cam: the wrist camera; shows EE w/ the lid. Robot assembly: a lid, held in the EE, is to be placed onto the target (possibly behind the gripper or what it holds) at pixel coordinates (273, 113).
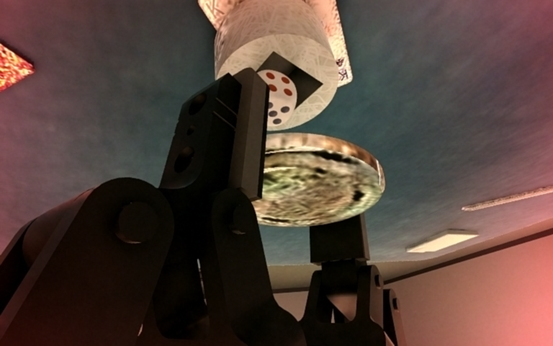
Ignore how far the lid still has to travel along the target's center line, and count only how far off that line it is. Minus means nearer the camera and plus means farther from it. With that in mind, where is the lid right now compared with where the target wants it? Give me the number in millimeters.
-3.5 mm

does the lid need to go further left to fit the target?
yes

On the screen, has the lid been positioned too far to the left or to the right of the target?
It has been positioned too far to the right.

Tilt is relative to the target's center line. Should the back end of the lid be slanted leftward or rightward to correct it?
It should be slanted rightward.

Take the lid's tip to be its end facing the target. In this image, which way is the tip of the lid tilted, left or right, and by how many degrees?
Right, 9 degrees

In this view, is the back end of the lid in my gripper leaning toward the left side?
Yes
